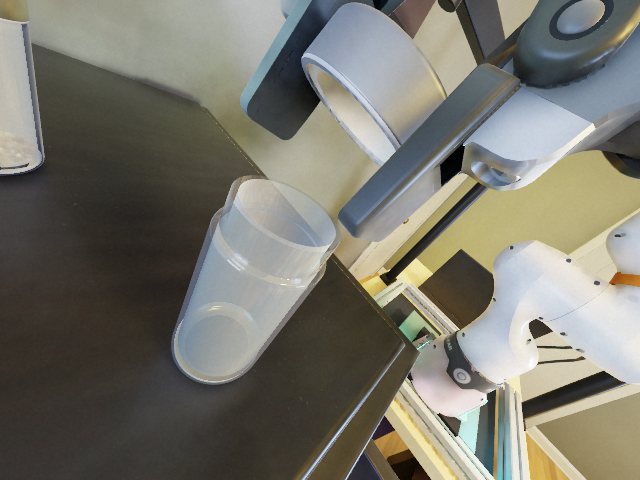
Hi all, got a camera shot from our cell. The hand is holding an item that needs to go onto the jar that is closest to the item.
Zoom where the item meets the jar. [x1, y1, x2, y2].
[120, 0, 510, 390]
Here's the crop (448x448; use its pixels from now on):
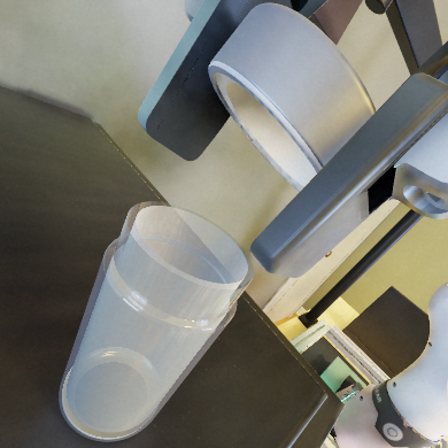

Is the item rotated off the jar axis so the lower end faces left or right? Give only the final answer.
Left

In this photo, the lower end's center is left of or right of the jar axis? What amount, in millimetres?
Right, 5 mm

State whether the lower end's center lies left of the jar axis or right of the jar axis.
Right

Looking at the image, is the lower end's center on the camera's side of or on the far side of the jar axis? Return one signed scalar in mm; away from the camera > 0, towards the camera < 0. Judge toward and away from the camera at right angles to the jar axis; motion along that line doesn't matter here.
6

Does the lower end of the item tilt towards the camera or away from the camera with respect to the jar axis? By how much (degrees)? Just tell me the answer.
Towards, 13°

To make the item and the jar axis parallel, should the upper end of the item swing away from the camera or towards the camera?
Towards
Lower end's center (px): [271, 146]
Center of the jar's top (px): [180, 271]
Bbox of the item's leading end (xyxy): [207, 64, 334, 210]
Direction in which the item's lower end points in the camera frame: [-0.70, 0.67, 0.25]
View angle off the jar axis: 56°
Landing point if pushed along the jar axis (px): [198, 269]
